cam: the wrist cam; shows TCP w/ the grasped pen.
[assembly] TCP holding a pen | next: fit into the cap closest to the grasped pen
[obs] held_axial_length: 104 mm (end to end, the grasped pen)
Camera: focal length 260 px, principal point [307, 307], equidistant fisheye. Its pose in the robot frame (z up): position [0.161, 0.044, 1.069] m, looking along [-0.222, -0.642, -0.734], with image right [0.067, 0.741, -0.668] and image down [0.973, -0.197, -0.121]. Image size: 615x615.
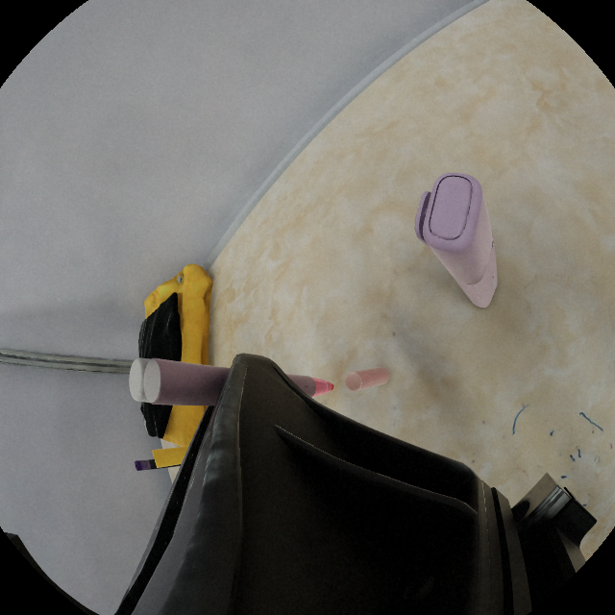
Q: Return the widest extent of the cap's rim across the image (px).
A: 17 px
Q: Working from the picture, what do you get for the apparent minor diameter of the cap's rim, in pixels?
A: 15 px
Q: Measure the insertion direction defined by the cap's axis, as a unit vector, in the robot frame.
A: [0.00, 0.00, -1.00]
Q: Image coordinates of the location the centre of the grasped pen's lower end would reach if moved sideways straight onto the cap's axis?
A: [331, 386]
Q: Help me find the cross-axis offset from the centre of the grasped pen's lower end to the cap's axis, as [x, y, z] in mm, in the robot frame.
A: [-0.4, -0.7, 0.0]
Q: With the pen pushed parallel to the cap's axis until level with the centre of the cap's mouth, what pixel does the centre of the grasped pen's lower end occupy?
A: [354, 382]
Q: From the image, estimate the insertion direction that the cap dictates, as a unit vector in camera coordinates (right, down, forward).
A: [0.67, 0.12, 0.73]
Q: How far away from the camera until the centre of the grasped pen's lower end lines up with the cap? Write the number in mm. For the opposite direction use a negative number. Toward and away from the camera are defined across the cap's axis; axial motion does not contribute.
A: 1
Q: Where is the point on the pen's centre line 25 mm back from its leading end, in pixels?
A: [307, 387]
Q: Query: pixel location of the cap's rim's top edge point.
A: [351, 373]
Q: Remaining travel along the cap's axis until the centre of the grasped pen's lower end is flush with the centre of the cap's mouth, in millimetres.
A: 23 mm
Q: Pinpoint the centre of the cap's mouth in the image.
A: [353, 381]
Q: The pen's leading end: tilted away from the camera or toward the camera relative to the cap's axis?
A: Away
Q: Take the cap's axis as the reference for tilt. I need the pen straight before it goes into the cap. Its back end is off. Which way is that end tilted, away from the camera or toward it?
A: Toward the camera.
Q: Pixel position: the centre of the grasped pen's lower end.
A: [332, 386]
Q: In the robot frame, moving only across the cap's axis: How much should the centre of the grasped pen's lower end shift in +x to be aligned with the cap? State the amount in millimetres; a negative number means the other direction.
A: 0
